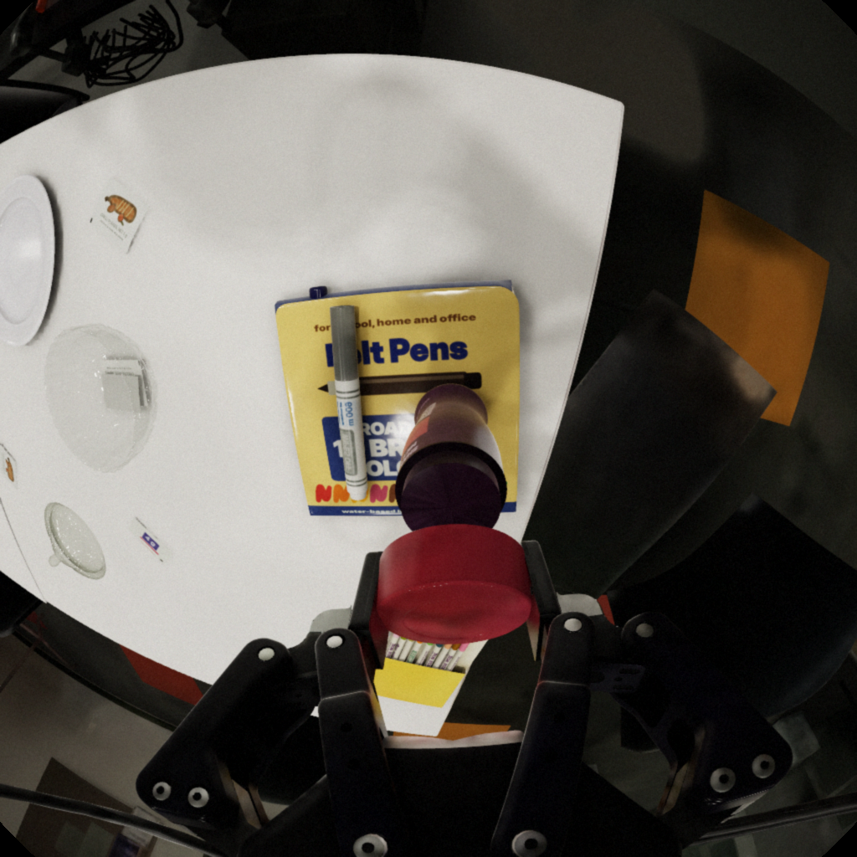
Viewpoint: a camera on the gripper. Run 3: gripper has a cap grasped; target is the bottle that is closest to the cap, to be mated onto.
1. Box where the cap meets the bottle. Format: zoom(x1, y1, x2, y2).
zoom(320, 400, 580, 660)
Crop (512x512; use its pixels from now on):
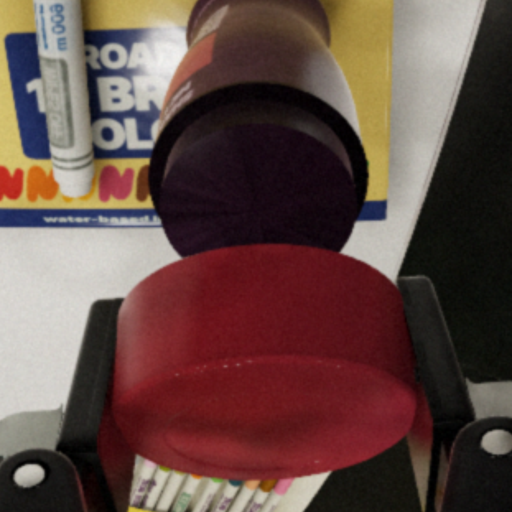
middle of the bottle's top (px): [258, 211]
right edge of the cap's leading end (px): [403, 319]
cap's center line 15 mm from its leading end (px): [264, 404]
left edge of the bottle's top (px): [158, 210]
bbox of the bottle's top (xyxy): [159, 122, 356, 288]
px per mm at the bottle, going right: 4.7
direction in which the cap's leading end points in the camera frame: [0.00, -0.64, 0.77]
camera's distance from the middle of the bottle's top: 16.8 cm
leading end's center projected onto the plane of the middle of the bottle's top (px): [261, 212]
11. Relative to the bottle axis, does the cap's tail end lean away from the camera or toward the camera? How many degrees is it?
17.5° away
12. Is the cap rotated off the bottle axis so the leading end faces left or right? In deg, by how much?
2.1° left
